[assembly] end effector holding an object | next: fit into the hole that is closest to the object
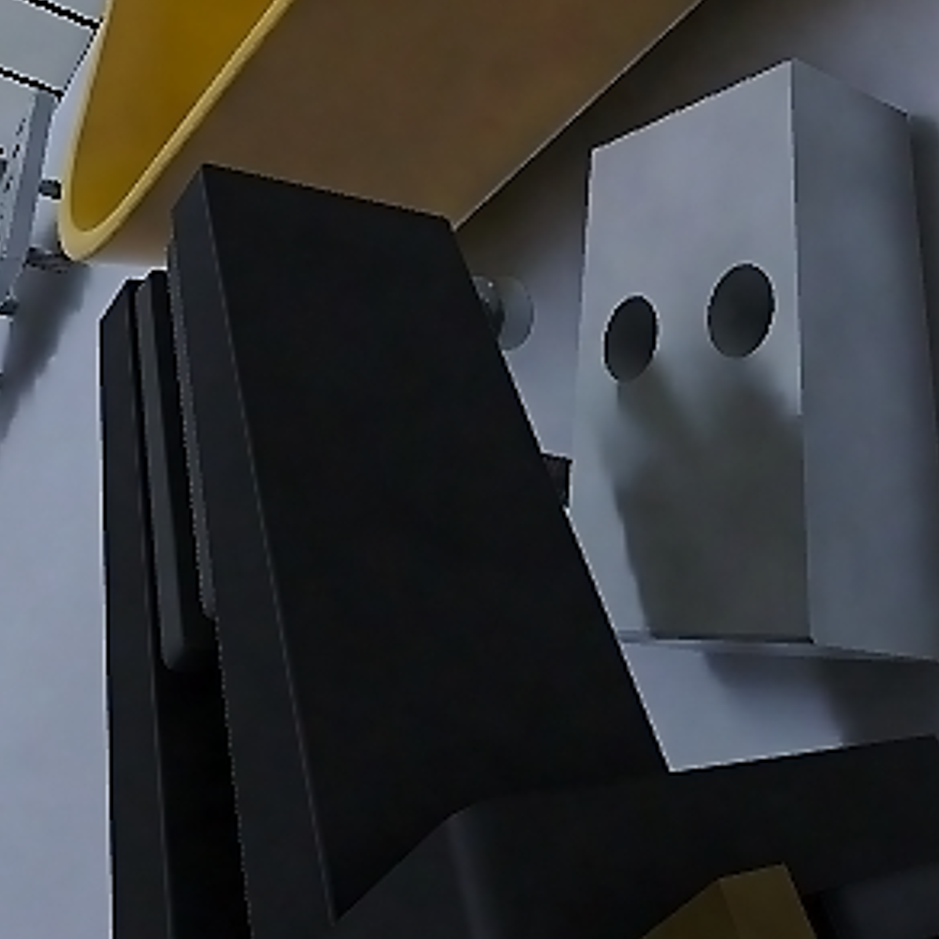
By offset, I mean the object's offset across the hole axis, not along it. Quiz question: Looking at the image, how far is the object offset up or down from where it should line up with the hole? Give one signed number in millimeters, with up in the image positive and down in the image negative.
-1.0 mm
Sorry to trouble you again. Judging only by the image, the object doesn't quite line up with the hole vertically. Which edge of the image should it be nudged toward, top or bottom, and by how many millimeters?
Top, 1.0 mm
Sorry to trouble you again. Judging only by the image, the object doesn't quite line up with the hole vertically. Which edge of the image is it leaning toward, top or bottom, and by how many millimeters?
Bottom, 1.0 mm
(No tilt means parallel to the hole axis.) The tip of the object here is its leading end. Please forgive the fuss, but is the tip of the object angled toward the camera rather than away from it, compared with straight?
No
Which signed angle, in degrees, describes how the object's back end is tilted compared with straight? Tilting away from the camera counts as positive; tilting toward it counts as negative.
-15.3°
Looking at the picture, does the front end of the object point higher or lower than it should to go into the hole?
higher
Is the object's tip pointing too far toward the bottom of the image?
No
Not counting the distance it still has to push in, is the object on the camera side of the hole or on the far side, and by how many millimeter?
On the far side, 3.9 mm.
